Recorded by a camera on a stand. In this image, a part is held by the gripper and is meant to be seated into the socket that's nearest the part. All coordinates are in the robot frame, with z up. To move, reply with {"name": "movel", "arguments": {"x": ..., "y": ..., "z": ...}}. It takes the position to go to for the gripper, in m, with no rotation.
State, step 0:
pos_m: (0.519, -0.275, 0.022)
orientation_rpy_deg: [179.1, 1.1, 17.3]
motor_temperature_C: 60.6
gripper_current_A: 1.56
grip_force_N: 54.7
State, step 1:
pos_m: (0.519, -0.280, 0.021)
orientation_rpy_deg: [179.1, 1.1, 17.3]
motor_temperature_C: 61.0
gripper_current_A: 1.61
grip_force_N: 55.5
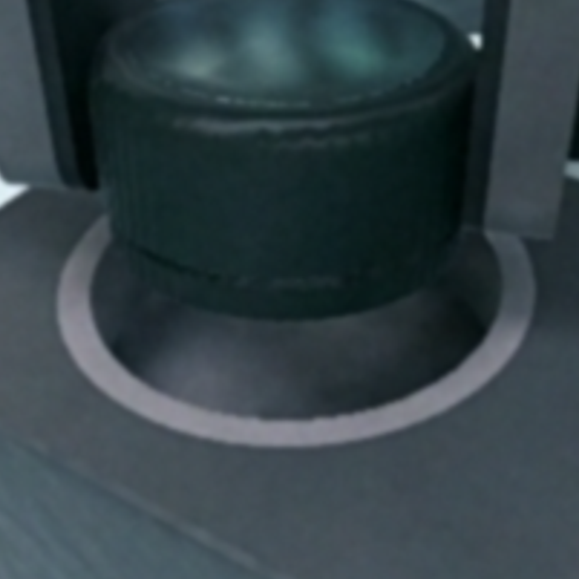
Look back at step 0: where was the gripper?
(0.519, -0.275, 0.022)

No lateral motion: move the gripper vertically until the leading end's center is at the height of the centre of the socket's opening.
{"name": "movel", "arguments": {"x": 0.519, "y": -0.280, "z": 0.016}}

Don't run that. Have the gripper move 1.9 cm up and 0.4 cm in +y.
{"name": "movel", "arguments": {"x": 0.519, "y": -0.276, "z": 0.040}}
